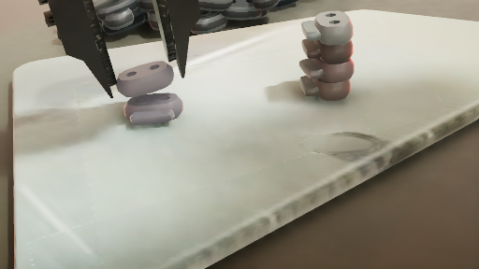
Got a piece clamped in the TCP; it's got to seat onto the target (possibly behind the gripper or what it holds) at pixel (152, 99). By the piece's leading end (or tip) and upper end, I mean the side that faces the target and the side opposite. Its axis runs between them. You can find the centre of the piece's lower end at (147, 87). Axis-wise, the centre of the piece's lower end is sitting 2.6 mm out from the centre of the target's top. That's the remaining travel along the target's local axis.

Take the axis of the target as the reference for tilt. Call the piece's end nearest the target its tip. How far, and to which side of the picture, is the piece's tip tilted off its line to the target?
7° to the right
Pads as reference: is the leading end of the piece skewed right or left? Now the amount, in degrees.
0 degrees
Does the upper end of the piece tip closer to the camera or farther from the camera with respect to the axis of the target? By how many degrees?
closer, 3 degrees
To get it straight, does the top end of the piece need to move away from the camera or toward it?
Away
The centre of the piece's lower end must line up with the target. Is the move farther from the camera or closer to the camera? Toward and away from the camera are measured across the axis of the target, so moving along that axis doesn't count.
closer
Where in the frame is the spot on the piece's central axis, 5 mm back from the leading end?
(144, 75)
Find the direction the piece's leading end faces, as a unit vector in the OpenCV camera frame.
[0.21, 0.86, 0.46]
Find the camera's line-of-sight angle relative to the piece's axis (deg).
67 degrees
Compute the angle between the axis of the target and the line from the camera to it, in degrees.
69 degrees
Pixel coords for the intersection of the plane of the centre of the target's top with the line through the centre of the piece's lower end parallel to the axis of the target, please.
(148, 93)
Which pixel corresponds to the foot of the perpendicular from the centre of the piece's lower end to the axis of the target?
(151, 93)
